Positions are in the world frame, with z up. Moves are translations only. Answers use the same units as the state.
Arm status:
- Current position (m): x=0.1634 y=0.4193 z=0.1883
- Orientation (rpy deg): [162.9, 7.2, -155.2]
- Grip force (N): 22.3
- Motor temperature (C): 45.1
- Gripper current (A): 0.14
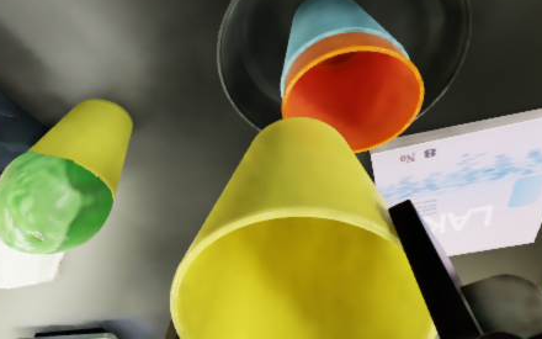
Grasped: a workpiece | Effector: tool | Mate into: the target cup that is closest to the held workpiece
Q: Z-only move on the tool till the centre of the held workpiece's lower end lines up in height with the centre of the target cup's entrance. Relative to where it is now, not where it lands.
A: x=0.0000 y=0.0000 z=-0.0226
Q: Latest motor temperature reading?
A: 45.1 C
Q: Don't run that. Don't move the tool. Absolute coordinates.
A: x=0.1634 y=0.4193 z=0.1883
